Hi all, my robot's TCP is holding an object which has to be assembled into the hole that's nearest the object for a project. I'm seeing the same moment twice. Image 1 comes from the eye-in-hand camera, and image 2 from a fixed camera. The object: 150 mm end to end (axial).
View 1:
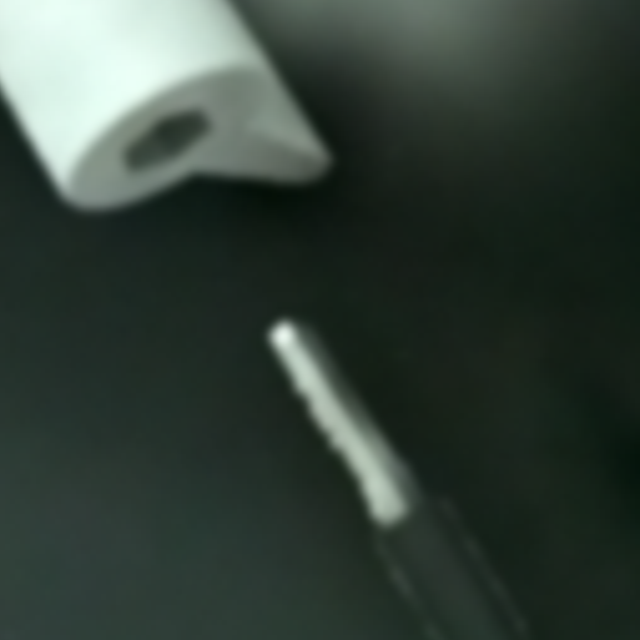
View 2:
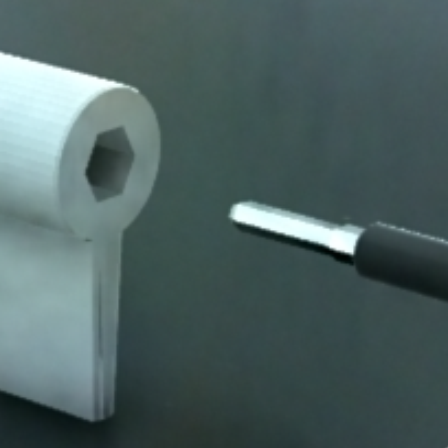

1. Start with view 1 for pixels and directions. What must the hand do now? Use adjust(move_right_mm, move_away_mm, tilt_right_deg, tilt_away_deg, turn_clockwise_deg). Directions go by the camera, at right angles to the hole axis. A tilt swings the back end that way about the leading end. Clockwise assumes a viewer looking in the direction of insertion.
adjust(-0.1, -1.8, 0, 0, 0)
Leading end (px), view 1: (285, 328)
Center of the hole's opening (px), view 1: (168, 139)
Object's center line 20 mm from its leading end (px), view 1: (400, 514)
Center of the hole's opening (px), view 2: (109, 164)
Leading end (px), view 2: (236, 213)
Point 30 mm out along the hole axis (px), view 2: (294, 214)
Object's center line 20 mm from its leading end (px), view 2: (364, 249)
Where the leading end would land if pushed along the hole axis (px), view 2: (107, 177)
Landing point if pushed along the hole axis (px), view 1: (173, 145)

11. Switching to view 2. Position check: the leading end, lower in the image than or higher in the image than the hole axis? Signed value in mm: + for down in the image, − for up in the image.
1.8

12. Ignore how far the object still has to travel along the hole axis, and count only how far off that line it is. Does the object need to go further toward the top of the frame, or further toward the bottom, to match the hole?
Further toward the top
